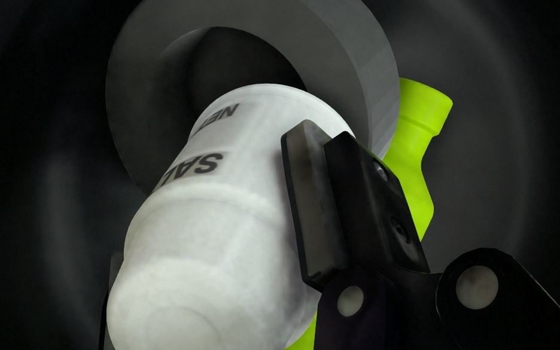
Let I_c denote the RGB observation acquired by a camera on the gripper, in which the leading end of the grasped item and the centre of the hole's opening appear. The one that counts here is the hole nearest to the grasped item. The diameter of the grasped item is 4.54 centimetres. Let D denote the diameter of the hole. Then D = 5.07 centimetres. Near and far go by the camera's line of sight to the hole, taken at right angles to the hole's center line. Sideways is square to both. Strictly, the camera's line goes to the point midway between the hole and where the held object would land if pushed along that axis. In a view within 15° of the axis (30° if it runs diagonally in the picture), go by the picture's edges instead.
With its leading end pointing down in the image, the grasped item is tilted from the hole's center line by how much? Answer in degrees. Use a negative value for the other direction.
-8

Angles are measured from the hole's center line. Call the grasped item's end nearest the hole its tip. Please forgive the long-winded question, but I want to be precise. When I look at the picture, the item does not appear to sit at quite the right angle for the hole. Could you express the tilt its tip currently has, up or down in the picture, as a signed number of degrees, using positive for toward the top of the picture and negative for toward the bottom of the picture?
+8°

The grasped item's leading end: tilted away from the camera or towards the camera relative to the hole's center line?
away

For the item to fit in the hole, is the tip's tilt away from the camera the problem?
Yes

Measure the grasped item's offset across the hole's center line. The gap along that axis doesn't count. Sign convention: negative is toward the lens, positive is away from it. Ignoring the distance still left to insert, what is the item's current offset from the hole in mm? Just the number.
-6.6

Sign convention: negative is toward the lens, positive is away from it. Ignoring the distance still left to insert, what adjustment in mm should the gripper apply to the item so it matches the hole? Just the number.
6.6

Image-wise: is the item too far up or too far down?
Too far down
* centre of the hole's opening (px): x=224, y=119
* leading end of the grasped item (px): x=272, y=168
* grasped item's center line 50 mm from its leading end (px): x=216, y=275
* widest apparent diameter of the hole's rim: 188 px
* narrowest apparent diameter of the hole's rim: 160 px
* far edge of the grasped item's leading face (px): x=212, y=215
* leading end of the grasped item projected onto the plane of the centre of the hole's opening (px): x=283, y=158
